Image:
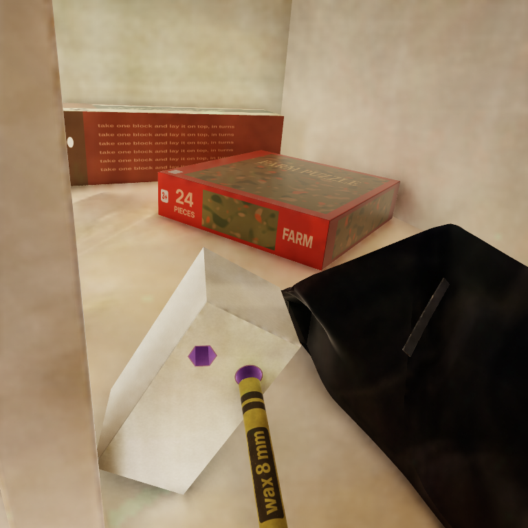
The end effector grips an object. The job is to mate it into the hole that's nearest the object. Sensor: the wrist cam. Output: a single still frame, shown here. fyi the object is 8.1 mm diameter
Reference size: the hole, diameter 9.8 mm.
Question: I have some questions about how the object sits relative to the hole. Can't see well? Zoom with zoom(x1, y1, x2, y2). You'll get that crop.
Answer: zoom(180, 340, 310, 470)
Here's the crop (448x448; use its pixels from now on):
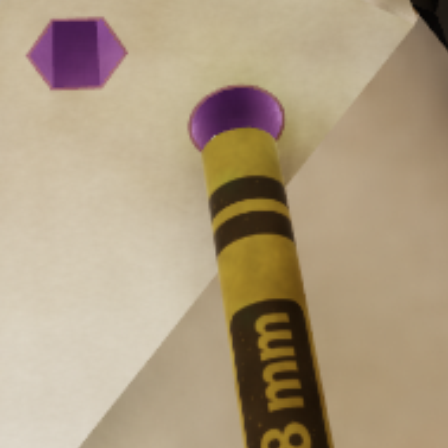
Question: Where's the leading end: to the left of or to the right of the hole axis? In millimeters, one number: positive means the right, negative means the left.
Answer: -0.2
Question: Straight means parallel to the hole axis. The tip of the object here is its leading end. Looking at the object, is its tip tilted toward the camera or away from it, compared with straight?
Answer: toward
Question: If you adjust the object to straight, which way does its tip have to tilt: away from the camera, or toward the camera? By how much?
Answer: Away from the camera, 15 degrees
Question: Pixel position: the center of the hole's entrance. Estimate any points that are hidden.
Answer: [236, 123]
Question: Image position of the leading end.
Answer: [238, 148]
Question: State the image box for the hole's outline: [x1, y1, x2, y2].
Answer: [192, 87, 281, 159]
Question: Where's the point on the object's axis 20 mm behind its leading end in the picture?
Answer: [268, 323]
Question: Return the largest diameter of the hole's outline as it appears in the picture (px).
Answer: 91 px
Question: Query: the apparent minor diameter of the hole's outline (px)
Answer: 70 px
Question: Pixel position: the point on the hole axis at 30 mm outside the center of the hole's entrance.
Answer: [274, 339]
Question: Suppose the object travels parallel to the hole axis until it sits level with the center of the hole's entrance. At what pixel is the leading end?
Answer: [234, 124]
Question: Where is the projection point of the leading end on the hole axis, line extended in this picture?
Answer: [241, 147]
